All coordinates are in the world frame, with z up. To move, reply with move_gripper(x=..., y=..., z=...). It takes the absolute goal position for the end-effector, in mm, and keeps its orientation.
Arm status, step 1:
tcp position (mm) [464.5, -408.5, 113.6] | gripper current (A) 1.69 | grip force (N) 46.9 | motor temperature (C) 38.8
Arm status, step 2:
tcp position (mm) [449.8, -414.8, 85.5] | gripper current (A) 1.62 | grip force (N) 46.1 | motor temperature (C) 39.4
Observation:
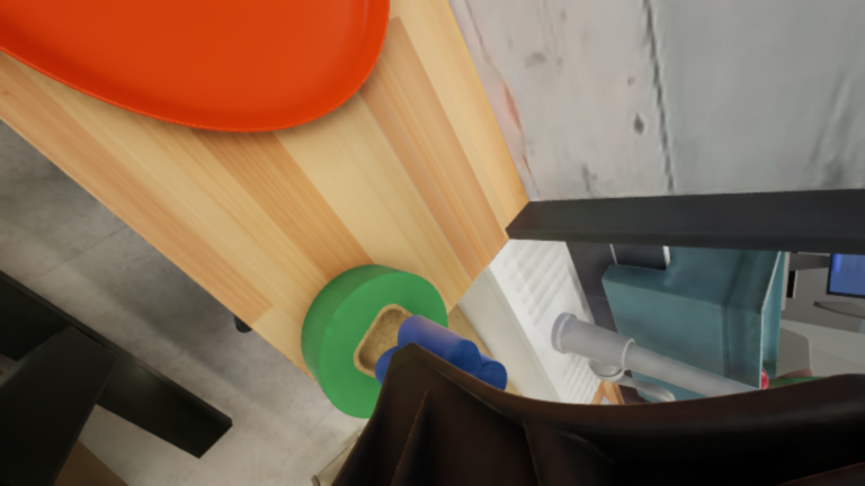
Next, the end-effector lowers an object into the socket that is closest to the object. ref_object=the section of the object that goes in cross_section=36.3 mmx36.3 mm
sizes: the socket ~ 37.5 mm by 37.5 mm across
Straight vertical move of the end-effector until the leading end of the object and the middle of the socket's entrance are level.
move_gripper(x=449.8, y=-414.8, z=49.1)
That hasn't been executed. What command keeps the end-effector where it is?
move_gripper(x=449.8, y=-414.8, z=85.5)
